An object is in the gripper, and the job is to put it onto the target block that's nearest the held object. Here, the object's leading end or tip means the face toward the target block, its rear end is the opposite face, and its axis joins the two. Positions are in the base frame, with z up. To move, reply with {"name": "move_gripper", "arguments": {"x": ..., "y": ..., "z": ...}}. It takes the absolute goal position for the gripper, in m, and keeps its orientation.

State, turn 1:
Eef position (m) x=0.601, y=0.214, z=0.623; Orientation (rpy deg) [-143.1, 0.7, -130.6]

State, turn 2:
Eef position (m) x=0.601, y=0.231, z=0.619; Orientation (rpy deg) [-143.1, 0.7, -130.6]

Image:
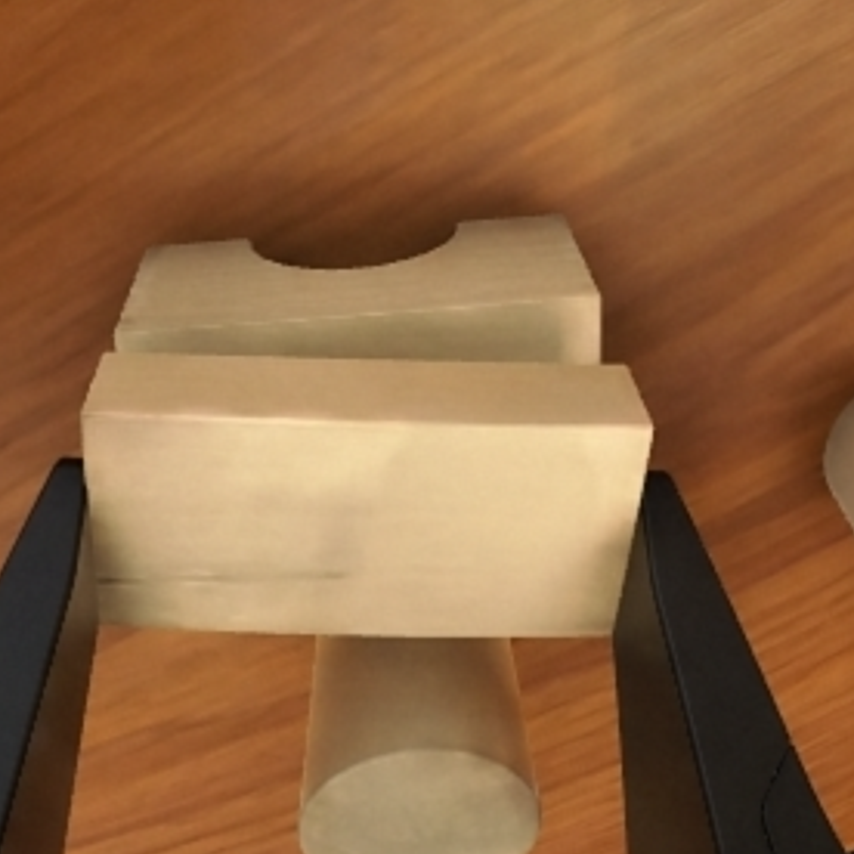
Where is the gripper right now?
x=0.601, y=0.231, z=0.619

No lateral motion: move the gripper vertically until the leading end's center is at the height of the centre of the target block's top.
{"name": "move_gripper", "arguments": {"x": 0.601, "y": 0.231, "z": 0.607}}

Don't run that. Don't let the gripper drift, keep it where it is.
{"name": "move_gripper", "arguments": {"x": 0.601, "y": 0.231, "z": 0.619}}

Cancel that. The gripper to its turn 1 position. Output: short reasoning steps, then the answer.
Now at x=0.601, y=0.231, z=0.619
Move by x=0.000, y=-0.017, z=0.004
x: 0.601 + 0.000 = 0.601
y: 0.231 - 0.017 = 0.214
z: 0.619 + 0.004 = 0.623
Answer: {"name": "move_gripper", "arguments": {"x": 0.601, "y": 0.214, "z": 0.623}}
